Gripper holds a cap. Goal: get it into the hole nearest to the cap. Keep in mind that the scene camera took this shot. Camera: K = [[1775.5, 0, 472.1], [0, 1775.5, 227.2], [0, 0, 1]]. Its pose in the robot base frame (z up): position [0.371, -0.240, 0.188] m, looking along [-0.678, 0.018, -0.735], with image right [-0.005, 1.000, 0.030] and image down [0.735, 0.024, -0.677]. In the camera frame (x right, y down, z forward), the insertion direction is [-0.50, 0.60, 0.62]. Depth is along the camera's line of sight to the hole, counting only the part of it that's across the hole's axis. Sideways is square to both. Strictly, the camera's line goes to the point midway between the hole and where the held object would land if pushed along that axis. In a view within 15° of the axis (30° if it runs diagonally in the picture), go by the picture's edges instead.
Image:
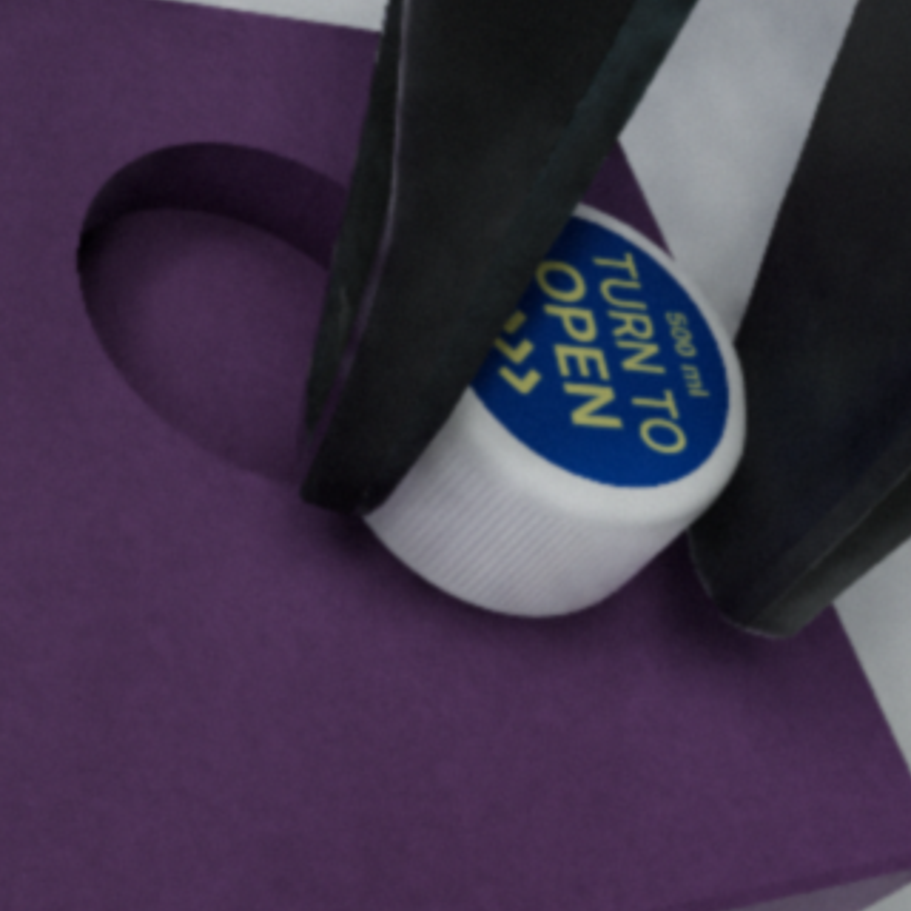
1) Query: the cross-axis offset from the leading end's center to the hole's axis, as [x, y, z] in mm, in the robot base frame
[-9.2, -16.8, 8.8]

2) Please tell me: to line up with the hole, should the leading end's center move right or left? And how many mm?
Left, 21.1 mm

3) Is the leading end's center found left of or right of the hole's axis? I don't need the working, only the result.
Right

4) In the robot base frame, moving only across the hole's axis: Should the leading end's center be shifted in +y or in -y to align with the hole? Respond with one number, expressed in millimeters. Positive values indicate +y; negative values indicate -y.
-16.8

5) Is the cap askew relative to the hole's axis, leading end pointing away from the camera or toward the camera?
Away

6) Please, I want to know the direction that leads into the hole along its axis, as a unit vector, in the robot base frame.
[0.02, -0.47, -0.88]

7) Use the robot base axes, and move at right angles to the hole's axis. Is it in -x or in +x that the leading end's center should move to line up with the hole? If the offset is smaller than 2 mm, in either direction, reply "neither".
-x
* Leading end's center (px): (494, 446)
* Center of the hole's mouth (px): (277, 304)
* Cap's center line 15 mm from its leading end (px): (583, 348)
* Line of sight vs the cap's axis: 42.0°
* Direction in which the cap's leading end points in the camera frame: [-0.44, 0.58, 0.68]
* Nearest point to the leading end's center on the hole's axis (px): (292, 285)
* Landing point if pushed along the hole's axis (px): (478, 463)
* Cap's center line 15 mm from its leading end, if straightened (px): (593, 343)
